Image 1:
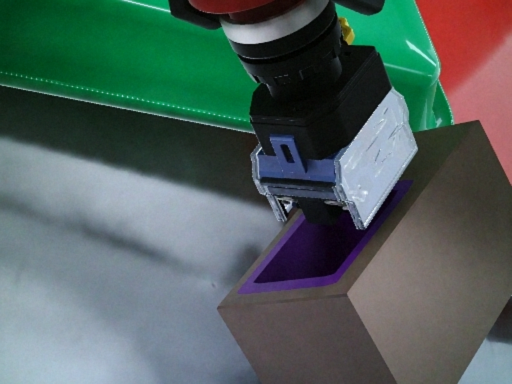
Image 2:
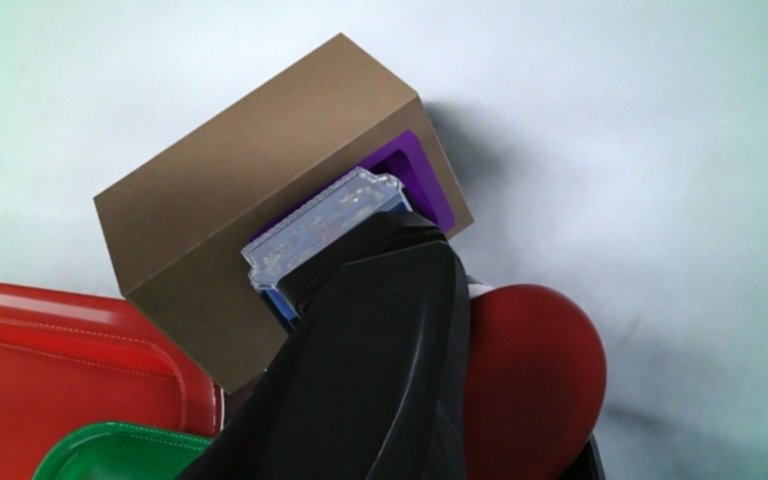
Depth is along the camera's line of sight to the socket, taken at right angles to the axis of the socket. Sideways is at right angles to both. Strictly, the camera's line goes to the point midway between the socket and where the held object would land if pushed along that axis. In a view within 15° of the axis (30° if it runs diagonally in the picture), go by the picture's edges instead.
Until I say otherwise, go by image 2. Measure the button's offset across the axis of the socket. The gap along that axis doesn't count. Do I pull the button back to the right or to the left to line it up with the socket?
right
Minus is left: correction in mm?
8.8 mm
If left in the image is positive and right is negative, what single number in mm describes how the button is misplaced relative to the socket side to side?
+8.8 mm
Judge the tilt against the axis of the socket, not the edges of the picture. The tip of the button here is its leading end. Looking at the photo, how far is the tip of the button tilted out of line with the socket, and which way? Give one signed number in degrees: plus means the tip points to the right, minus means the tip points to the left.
-7°
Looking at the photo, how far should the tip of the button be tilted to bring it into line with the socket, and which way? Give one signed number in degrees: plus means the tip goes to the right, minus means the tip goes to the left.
7°
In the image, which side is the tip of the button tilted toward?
Left
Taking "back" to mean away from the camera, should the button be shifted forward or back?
back
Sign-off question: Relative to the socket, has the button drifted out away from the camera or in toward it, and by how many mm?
In toward the camera, 8.1 mm
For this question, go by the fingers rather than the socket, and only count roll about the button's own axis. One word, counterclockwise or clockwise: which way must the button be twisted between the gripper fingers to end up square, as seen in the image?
counterclockwise
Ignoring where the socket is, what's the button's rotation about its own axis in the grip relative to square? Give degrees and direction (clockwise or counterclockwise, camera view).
7° clockwise
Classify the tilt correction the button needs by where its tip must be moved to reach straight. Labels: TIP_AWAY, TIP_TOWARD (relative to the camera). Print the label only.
TIP_TOWARD
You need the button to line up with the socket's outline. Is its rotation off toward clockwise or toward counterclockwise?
It's off toward clockwise.
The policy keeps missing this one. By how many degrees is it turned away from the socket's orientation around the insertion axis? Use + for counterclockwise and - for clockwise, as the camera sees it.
-2°
